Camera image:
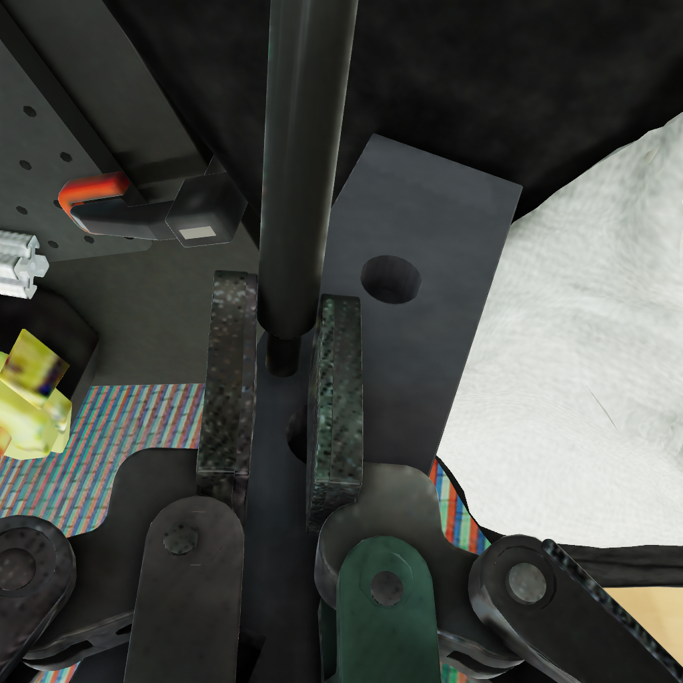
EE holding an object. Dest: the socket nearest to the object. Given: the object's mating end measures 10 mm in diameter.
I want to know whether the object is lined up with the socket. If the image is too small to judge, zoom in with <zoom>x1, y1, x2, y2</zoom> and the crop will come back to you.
<zoom>150, 190, 500, 540</zoom>
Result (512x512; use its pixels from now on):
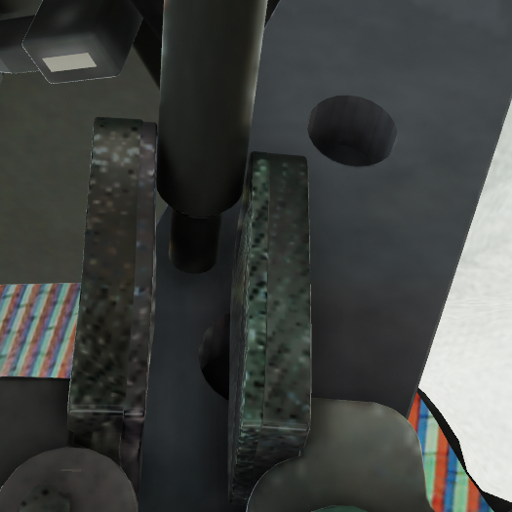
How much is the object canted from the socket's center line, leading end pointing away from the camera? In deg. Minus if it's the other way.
-9
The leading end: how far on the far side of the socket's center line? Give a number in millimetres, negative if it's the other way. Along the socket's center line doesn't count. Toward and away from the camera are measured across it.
5
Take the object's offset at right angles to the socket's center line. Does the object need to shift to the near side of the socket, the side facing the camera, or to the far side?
near
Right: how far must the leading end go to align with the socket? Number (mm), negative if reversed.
10
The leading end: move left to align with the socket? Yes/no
no
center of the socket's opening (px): (252, 356)
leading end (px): (193, 255)
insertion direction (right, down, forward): [-0.13, 0.55, 0.82]
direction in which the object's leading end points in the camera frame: [-0.12, 0.68, 0.72]
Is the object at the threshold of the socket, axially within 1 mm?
no
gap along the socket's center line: 14 mm
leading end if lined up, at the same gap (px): (264, 305)
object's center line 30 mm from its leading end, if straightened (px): (211, 98)
